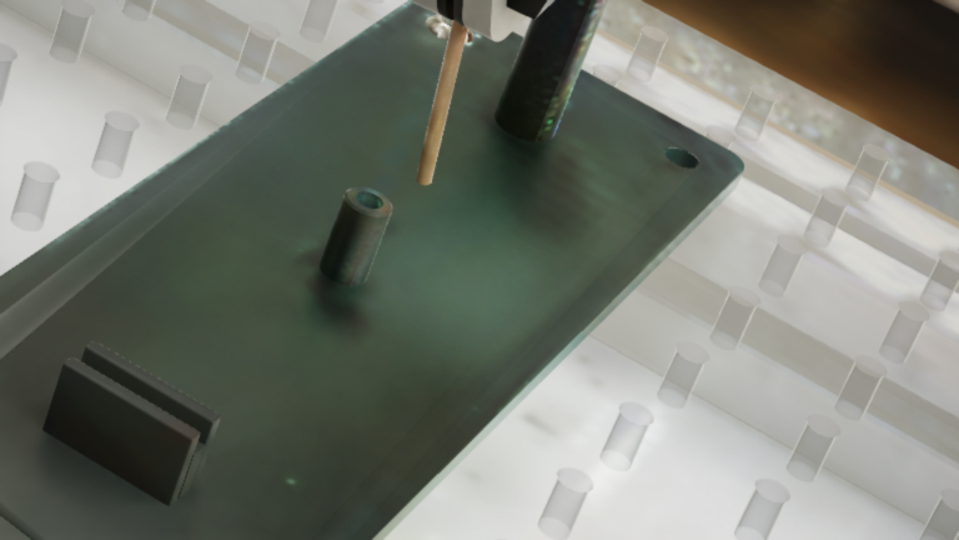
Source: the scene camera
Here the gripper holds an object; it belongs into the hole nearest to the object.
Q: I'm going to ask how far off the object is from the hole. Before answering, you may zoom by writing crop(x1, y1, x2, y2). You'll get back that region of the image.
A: crop(260, 0, 610, 350)
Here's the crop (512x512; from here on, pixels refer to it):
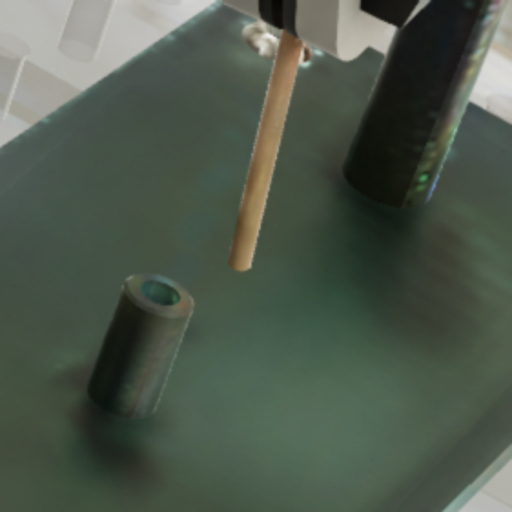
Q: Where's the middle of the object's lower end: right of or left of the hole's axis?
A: right
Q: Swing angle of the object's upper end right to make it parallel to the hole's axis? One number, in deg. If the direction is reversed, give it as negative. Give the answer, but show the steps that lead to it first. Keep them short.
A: Bottom at [238, 266]
20 mm back along its center line: [278, 96]
If it were straight, that would be at [298, 107]
The difference has a component of 22.5 px left
At about 9.73 px/mm, that's 22.5 / 9.73 = 2.3 mm
Its upper end leans asin(2.3 / 20) = 7° that way, so its bottom points right
So: +7
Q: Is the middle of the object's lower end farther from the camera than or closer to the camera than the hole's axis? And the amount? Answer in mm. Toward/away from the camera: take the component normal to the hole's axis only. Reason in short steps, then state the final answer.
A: Bottom at [238, 266], hole at [159, 292]
Gap along the axis ≈ 10.5 mm
Pushed straight in, it lands at [207, 346]
Its miss has a component of 33.6 px closer to the camera
Scale that way ≈ 4.77 px/mm
Offset = 33.6 / 4.77 = 7.0 mm
So: closer, 7.0 mm
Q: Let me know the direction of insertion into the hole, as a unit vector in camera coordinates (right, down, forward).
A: [-0.32, 0.80, 0.51]
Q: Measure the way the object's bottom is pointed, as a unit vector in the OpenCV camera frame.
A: [-0.22, 0.86, 0.47]
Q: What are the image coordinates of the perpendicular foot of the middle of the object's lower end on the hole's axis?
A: [189, 212]
